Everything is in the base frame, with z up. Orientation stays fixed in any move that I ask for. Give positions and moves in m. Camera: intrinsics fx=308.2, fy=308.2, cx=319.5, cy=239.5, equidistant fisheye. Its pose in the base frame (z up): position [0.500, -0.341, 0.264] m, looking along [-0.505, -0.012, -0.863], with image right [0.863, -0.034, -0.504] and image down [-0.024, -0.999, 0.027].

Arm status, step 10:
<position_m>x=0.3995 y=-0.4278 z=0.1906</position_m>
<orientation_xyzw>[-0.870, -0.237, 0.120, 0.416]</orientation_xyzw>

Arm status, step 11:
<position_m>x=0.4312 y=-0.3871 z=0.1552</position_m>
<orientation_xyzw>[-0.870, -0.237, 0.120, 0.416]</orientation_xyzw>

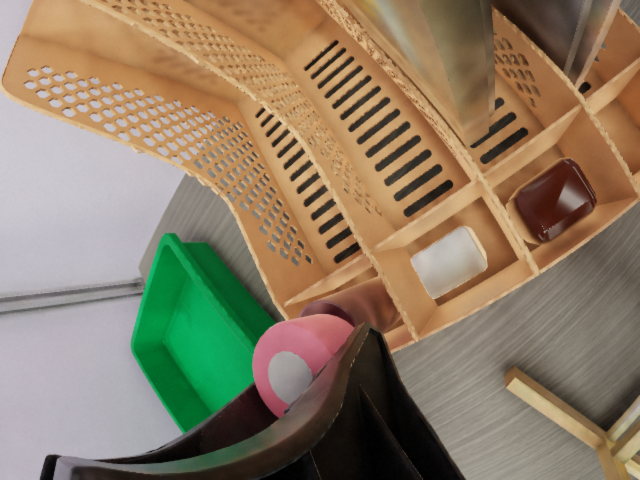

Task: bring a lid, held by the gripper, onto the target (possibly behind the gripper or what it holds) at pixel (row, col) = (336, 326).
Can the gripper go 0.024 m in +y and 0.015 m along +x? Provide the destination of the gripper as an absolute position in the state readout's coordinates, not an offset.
x=0.4462 y=-0.3631 z=0.1552
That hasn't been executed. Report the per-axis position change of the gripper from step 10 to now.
x=0.0317 y=0.0407 z=-0.0354
